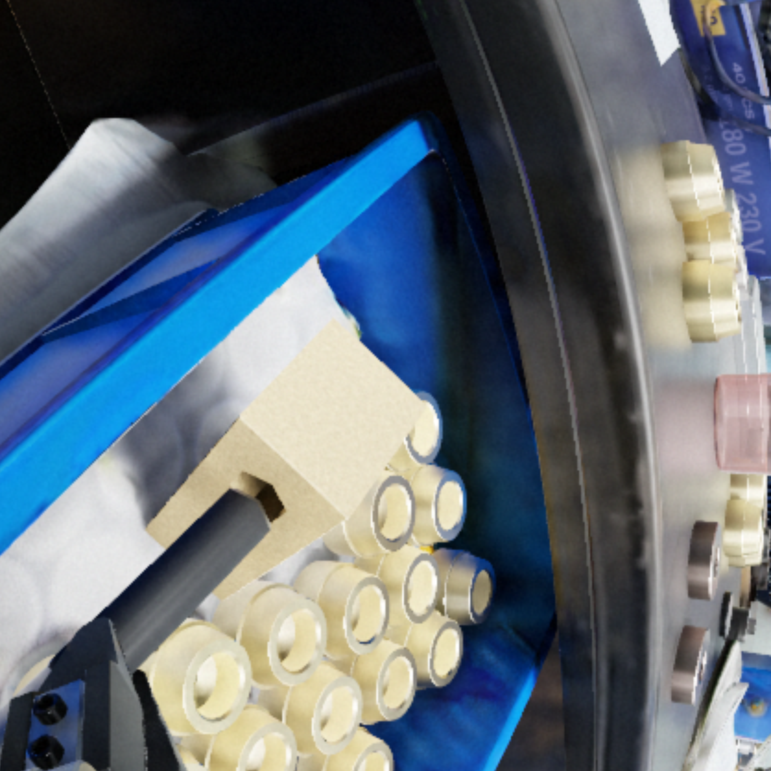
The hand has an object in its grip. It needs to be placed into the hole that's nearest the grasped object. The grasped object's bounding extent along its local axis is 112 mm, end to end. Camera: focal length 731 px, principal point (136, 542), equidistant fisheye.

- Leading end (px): (248, 510)
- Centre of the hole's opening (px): (257, 497)
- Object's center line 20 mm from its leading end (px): (199, 559)
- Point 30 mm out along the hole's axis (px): (190, 576)
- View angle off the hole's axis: 57 deg
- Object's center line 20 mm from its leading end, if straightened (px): (202, 563)
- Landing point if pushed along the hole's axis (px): (260, 495)
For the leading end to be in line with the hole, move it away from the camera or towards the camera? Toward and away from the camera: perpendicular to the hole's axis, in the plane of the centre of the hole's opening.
Away
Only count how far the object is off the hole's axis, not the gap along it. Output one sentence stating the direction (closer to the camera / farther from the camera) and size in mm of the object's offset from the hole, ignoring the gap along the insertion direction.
The object is 1.6 mm closer to the camera.
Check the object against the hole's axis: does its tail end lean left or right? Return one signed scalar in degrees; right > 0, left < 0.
-4
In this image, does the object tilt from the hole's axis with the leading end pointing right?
Yes
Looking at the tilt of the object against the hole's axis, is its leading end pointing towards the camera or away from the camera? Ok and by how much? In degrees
1 deg away
